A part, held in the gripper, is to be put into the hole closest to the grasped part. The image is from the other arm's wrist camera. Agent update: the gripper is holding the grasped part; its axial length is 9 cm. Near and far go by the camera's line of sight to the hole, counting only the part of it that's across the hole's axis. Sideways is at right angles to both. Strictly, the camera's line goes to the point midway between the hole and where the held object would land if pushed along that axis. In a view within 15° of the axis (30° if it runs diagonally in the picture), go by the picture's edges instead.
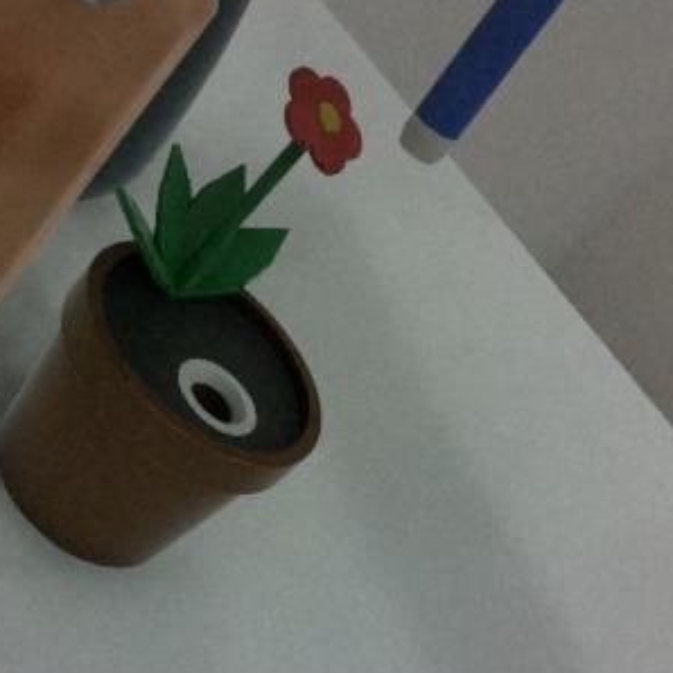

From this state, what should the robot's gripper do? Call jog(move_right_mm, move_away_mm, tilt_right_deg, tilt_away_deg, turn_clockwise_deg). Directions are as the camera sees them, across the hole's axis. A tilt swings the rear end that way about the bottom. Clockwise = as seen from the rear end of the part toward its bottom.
jog(6.0, -8.1, 7, 0, 0)
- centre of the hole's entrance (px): (217, 396)
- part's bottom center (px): (416, 151)
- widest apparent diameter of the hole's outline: 66 px
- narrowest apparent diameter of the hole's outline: 35 px
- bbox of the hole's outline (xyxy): [191, 370, 244, 422]
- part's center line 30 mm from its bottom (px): (508, 26)
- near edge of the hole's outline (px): (205, 409)
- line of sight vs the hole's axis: 58°
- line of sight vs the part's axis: 72°
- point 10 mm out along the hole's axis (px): (244, 369)
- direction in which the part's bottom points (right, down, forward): [-0.49, 0.67, 0.55]
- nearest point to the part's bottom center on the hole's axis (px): (428, 181)
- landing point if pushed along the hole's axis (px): (212, 364)
